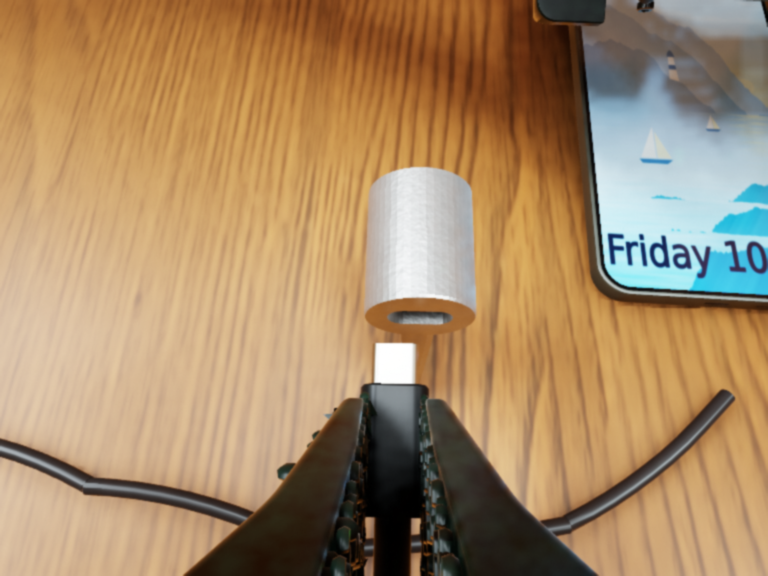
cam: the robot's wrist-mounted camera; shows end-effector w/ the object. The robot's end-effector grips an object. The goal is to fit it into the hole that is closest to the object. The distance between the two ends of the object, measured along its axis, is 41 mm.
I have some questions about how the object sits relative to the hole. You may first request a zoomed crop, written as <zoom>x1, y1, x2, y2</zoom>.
<zoom>140, 126, 590, 576</zoom>
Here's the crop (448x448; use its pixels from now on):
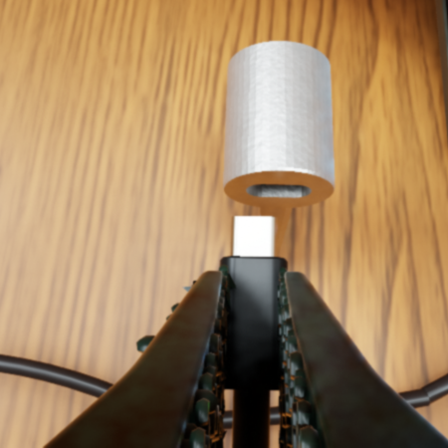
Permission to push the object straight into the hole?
No. Tilt the object's tail end 4° nearer to the camera, pivoting on its leading end. Move the object 5 mm to the right and 7 mm further from the camera. Then push it straight in.
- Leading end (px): (254,217)
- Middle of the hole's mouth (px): (278,191)
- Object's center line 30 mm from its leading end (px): (251,395)
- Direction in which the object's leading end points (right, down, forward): [0.02, -0.95, 0.32]
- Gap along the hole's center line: 8 mm
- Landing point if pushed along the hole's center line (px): (255,177)
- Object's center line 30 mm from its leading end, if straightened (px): (251,396)
